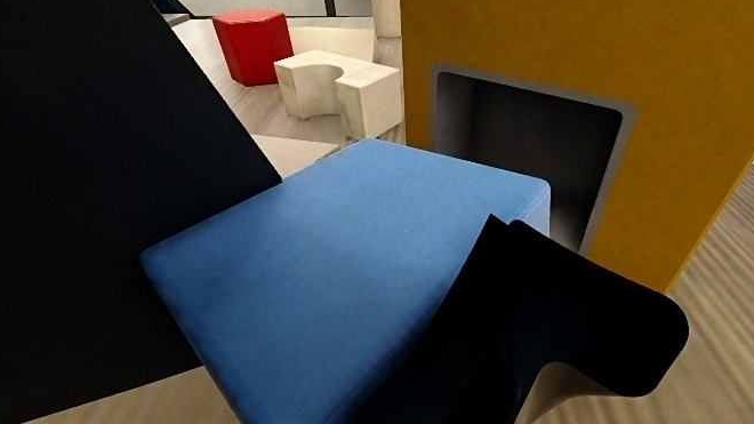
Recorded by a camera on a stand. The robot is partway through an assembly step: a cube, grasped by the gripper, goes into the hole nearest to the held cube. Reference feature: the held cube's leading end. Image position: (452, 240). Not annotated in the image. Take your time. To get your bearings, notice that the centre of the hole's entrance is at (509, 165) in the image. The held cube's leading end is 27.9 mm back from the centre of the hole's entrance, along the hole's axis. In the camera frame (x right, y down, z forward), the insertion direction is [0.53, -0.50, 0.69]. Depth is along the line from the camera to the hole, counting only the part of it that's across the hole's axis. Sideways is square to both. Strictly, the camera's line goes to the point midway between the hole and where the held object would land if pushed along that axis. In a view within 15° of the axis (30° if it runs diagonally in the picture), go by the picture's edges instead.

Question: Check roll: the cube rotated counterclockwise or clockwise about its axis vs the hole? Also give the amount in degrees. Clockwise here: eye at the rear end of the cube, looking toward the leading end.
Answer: Counterclockwise, 11 degrees
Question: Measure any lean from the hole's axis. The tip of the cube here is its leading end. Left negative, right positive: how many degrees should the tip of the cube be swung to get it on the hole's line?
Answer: -8°
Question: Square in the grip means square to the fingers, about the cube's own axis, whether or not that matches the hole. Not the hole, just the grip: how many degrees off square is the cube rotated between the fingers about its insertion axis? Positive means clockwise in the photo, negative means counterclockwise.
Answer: -7°
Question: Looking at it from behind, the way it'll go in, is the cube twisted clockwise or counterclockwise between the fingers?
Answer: counterclockwise
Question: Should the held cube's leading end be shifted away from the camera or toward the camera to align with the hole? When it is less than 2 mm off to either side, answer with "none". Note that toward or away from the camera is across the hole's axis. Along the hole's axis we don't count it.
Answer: Away
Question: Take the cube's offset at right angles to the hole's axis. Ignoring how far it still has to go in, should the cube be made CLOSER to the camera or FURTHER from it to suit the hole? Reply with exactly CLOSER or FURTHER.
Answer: FURTHER
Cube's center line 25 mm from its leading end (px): (299, 377)
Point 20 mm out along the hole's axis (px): (463, 221)
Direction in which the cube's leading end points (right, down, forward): [0.65, -0.44, 0.62]
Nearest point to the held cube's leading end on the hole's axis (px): (439, 251)
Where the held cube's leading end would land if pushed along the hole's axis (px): (521, 153)
